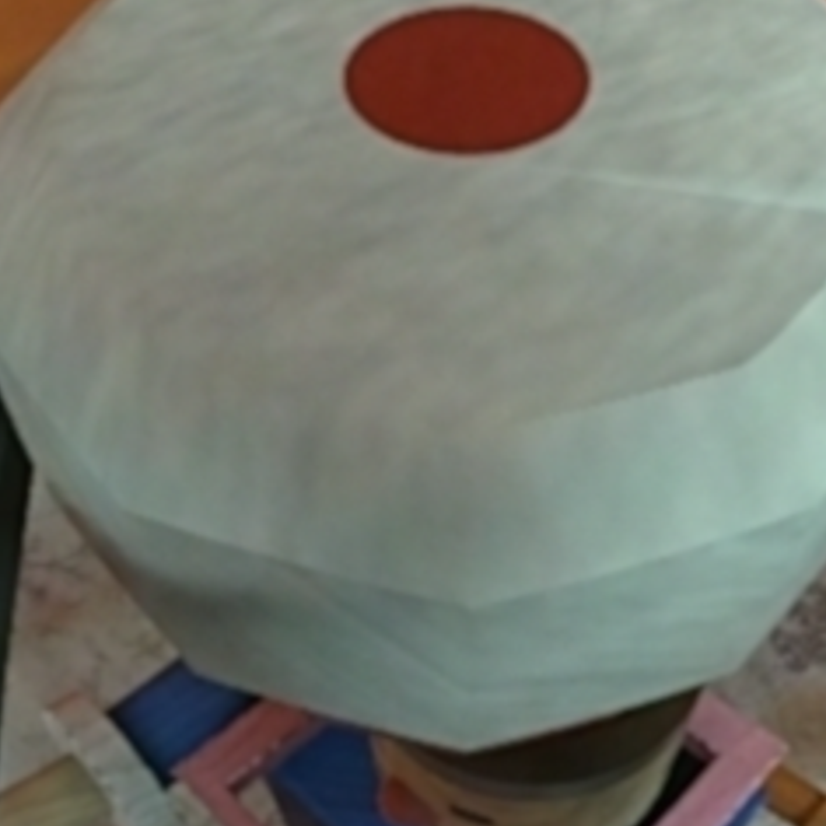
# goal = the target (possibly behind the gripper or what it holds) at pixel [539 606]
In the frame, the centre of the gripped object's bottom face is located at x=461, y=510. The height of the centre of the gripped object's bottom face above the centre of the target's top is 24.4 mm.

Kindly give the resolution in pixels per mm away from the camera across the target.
6.8
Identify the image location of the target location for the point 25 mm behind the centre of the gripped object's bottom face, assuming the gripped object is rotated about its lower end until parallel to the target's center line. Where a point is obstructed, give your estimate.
x=461, y=367
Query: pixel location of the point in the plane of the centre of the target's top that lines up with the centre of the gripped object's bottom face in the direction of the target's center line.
x=461, y=610
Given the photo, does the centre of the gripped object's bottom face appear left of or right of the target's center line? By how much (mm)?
left, 10 mm
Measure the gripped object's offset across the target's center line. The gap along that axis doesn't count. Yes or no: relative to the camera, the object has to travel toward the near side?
No
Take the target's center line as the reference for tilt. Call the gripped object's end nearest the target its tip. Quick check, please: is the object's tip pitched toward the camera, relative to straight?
No
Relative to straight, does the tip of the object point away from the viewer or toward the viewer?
away
